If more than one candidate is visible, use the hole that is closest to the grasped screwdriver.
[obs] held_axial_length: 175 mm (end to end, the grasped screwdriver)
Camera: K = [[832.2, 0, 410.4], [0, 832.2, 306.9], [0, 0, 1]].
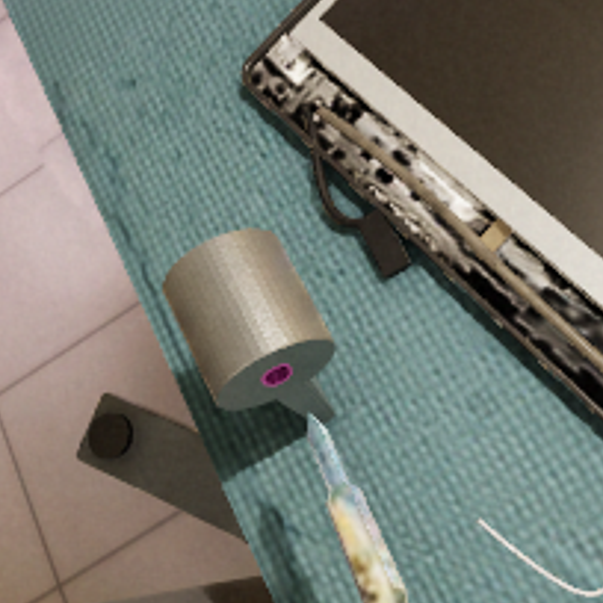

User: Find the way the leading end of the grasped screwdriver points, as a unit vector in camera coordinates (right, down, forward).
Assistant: [-0.47, -0.78, 0.42]
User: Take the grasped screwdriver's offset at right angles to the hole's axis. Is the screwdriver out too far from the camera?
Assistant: Yes
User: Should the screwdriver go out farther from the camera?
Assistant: No
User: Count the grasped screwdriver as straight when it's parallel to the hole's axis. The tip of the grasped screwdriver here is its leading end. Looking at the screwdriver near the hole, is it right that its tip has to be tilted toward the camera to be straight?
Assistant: Yes
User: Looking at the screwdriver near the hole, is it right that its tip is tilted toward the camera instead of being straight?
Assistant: No
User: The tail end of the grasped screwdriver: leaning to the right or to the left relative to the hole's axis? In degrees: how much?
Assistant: 0°
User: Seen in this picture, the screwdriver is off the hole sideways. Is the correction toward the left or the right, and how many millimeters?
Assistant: Toward the left, 2.2 mm
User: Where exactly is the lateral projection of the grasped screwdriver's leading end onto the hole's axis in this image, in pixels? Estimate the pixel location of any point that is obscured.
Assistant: (297, 414)
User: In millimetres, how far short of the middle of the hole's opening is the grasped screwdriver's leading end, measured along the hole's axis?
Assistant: 10.7 mm
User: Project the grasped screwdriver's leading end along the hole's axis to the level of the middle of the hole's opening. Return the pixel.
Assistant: (288, 376)
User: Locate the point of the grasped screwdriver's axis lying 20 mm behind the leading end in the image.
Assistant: (346, 489)
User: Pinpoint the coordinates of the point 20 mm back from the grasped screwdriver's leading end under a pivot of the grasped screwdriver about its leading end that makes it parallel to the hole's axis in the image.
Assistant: (347, 490)
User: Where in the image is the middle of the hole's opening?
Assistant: (277, 375)
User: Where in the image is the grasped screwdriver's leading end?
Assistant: (308, 414)
